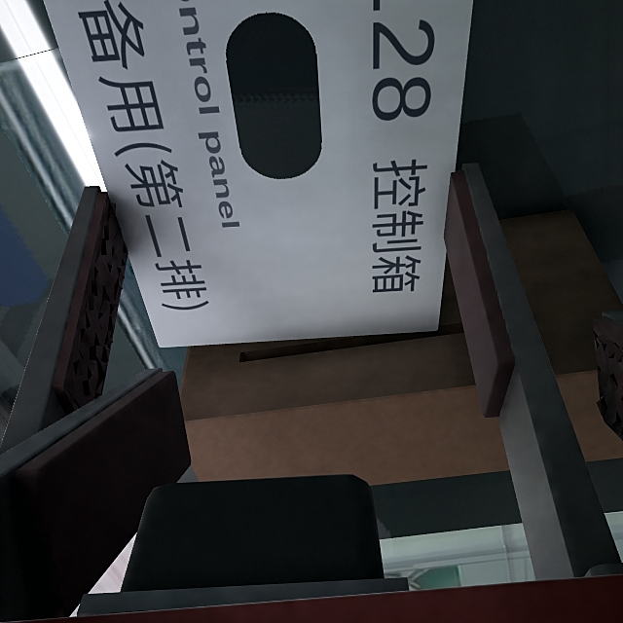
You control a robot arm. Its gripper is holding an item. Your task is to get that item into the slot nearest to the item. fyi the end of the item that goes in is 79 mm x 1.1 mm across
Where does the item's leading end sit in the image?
(297, 338)
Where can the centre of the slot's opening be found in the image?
(379, 338)
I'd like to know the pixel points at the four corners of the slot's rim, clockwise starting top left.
(240, 352), (525, 314), (528, 323), (239, 362)
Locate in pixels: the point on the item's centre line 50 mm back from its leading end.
(282, 196)
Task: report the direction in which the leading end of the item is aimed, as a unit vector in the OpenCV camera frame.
[0.06, 0.69, 0.72]
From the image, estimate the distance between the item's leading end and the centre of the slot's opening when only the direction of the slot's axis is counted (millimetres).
4.9 mm
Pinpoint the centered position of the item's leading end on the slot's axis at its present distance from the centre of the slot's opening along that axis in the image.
(377, 326)
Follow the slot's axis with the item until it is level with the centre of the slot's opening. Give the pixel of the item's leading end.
(301, 351)
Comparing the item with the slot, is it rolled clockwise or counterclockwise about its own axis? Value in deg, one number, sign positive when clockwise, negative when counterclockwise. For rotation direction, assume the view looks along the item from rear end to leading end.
-0.7
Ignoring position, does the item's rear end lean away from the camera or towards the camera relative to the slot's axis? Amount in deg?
towards, 7.0 deg
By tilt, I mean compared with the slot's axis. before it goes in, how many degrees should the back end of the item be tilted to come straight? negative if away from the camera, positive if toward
-7.0°
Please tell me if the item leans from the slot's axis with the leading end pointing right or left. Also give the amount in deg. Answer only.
left, 6.3 deg
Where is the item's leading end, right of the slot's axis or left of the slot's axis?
left
